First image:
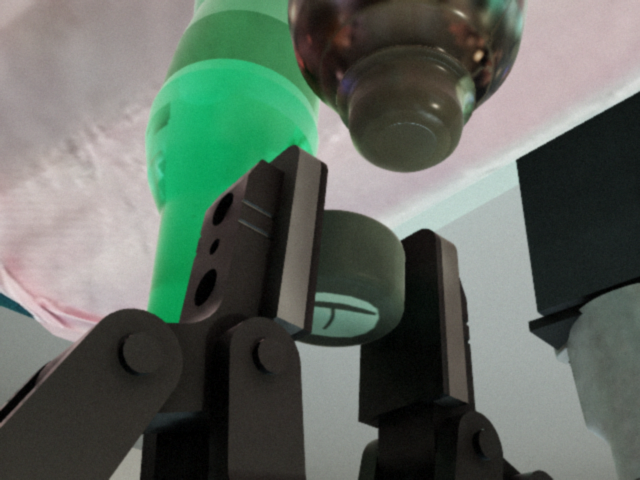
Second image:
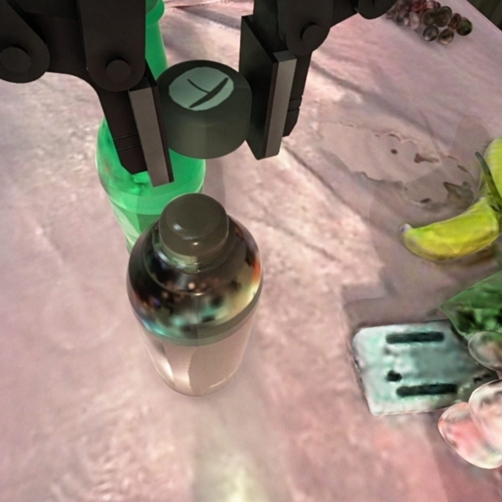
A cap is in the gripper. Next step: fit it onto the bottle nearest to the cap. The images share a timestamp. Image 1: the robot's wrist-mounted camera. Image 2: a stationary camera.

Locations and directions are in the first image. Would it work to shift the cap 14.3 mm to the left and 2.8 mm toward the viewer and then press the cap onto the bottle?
No. That move goes the wrong way. Move the cap 14.3 mm to the right and 2.8 mm toward the viewer. Then slide it straight on.
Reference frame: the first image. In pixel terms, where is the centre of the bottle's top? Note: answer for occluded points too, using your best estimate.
[405, 145]
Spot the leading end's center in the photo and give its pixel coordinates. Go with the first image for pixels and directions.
[334, 250]
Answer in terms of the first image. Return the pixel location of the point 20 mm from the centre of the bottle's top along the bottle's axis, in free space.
[405, 215]
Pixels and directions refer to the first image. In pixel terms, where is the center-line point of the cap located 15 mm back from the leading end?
[330, 315]
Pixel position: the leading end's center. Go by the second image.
[203, 128]
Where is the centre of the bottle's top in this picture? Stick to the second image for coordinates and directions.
[193, 213]
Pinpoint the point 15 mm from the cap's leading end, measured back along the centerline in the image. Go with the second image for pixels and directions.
[201, 88]
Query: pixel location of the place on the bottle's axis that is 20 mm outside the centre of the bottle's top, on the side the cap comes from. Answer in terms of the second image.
[189, 177]
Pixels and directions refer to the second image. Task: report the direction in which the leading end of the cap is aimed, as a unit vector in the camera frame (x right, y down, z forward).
[-0.07, 0.50, 0.86]
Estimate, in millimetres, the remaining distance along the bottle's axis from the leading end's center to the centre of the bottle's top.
27.6 mm
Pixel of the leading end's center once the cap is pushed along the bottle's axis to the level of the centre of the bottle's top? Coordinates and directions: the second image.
[205, 184]
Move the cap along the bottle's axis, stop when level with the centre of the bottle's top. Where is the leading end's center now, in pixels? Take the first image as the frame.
[341, 152]
